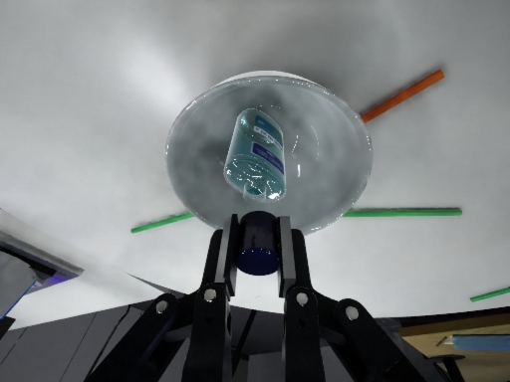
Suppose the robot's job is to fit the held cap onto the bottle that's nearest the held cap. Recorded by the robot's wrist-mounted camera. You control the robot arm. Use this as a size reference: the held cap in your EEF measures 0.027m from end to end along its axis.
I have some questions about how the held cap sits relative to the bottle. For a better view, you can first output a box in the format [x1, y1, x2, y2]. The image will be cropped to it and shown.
[190, 120, 340, 270]
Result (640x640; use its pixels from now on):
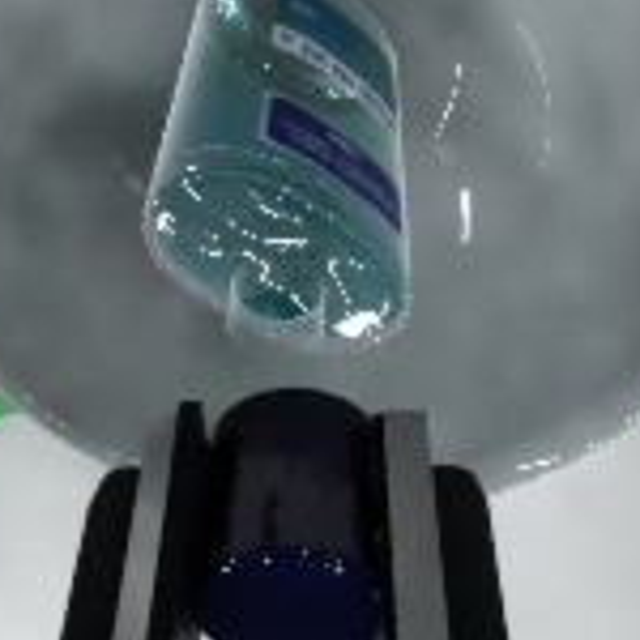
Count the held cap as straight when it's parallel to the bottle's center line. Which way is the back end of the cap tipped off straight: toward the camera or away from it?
The back end is tipped toward the camera.
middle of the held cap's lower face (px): [296, 447]
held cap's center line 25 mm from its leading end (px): [290, 604]
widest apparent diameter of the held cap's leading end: 171 px
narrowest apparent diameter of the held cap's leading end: 115 px
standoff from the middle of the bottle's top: 32.2 mm
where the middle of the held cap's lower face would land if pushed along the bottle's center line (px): [305, 291]
